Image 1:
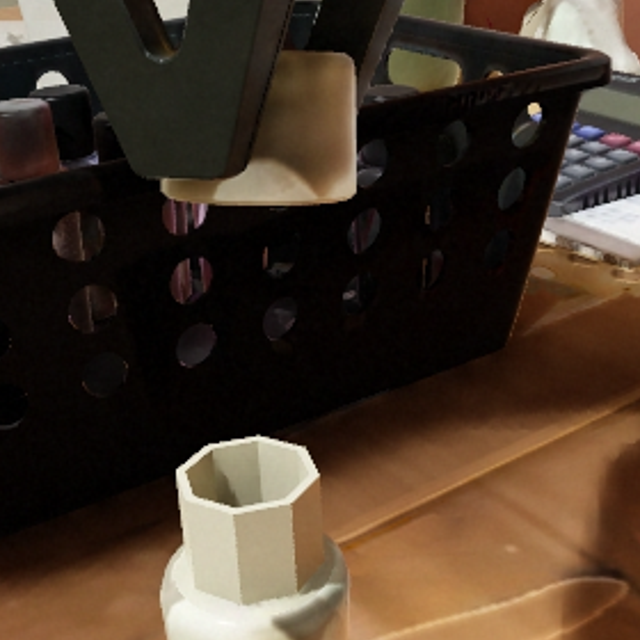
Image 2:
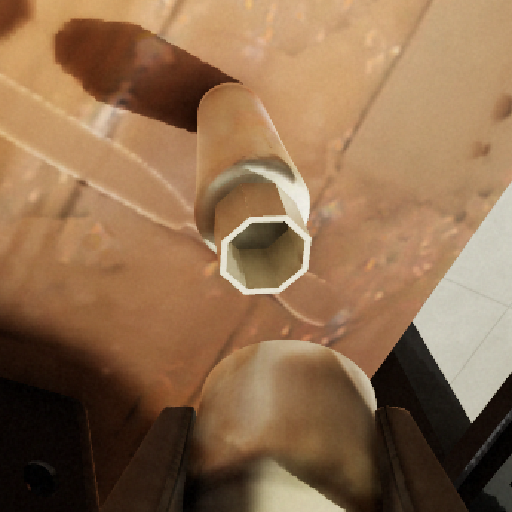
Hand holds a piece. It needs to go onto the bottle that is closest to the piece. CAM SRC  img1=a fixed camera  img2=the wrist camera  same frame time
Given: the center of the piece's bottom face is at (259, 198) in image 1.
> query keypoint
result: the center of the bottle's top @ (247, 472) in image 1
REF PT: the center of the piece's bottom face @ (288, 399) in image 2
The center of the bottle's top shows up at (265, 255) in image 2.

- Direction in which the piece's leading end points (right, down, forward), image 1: [0.00, 0.98, 0.20]
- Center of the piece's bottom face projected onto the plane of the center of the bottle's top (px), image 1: (278, 465)
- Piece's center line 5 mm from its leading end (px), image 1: (259, 162)
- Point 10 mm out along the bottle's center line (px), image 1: (242, 416)

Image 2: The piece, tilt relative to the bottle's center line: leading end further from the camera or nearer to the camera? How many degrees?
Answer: 0 deg
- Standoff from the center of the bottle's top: 43.5 mm
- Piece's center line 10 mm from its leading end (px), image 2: (285, 460)
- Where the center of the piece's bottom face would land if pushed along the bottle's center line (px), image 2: (249, 244)

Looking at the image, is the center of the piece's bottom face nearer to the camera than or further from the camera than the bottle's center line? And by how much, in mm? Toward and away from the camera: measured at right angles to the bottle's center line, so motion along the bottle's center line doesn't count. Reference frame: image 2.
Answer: Nearer, 4.2 mm

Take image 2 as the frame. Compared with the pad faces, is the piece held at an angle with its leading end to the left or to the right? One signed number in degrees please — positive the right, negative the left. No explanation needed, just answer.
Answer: 3

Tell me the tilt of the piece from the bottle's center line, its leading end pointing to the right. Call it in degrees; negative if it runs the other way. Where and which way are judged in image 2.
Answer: 15

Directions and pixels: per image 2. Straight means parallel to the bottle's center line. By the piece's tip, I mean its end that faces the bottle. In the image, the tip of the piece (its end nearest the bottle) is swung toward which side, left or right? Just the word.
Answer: right

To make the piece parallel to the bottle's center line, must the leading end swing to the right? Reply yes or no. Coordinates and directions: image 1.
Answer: Yes

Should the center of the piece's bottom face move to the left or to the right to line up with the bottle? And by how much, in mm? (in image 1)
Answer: Left, 4.9 mm

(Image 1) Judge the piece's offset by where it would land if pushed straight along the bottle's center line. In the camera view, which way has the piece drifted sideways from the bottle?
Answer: To the right

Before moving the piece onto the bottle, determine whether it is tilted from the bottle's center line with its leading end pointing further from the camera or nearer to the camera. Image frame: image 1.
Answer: Nearer
